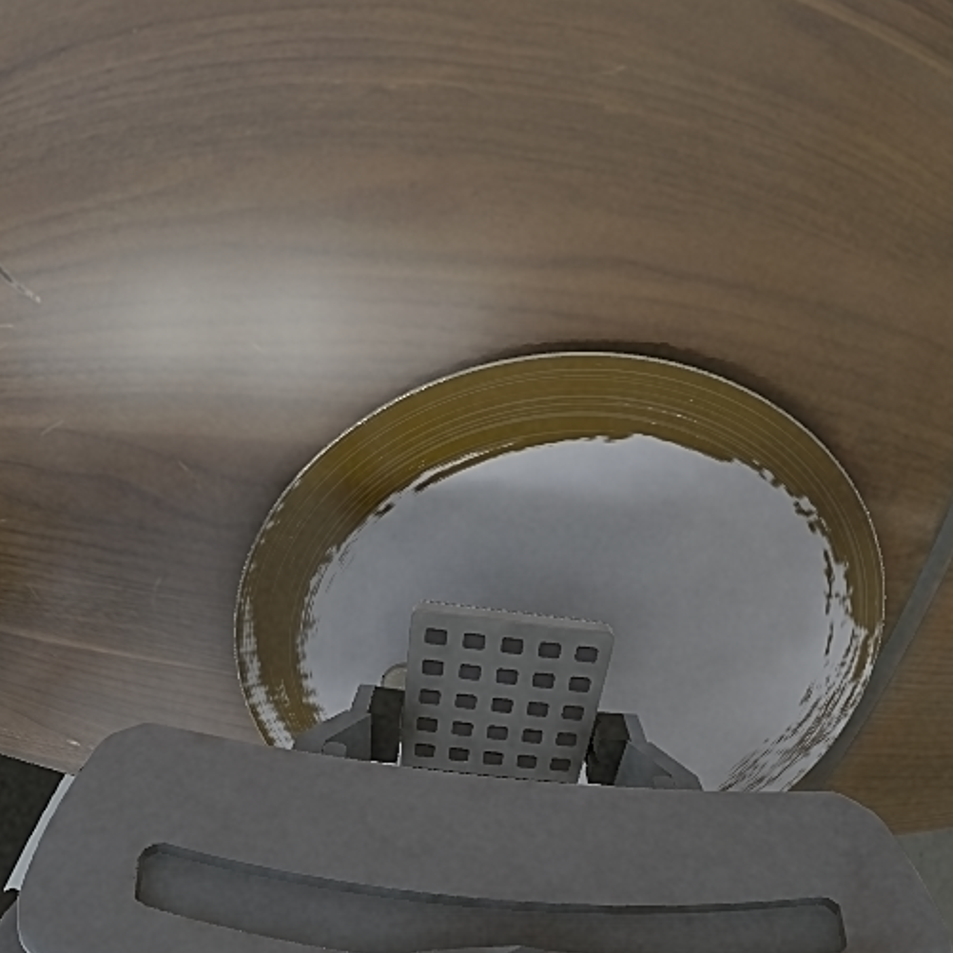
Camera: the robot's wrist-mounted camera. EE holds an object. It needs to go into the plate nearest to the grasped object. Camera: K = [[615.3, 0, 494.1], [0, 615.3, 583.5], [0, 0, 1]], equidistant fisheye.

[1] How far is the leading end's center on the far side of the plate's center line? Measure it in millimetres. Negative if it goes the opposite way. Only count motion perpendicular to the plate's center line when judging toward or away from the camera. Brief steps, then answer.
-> Leading end at (496, 722), plate at (572, 704)
Gap along the axis ≈ 32.2 mm
Pushed straight in, it lands at (495, 659)
Its miss has a component of 51.2 px towards the camera
Scale that way ≈ 2.01 px/mm
Offset = 51.2 / 2.01 = 25.5 mm
Answer: -25.5

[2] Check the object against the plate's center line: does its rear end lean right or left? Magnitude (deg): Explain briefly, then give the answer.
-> Leading end at (496, 722)
10 mm back along its center line: (496, 741)
If it were straight, that would be at (496, 745)
The difference has a component of 0.5 px right
At about 3.27 px/mm, that's 0.5 / 3.27 = 0.2 mm
Its rear end leans asin(0.2 / 10) = 1° that way, so its leading end points left
Answer: Right, 1°

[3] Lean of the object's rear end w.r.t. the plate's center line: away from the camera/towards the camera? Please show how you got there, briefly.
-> Leading end at (496, 722)
10 mm back along its center line: (496, 741)
If it were straight, that would be at (496, 745)
The difference has a component of 3.8 px towards the camera
At about 2.22 px/mm, that's 3.8 / 2.22 = 1.7 mm
Its rear end leans asin(1.7 / 10) = 10° that way, so its leading end points away from the camera
Answer: Towards

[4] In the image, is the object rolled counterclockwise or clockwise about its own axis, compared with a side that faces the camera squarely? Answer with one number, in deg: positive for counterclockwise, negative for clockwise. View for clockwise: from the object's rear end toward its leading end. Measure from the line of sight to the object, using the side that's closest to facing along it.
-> -8

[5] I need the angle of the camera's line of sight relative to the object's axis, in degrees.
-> 35°

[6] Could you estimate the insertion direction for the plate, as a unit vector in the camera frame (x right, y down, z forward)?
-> [0.00, -0.53, 0.85]

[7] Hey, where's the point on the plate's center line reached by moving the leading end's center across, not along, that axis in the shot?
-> (581, 767)
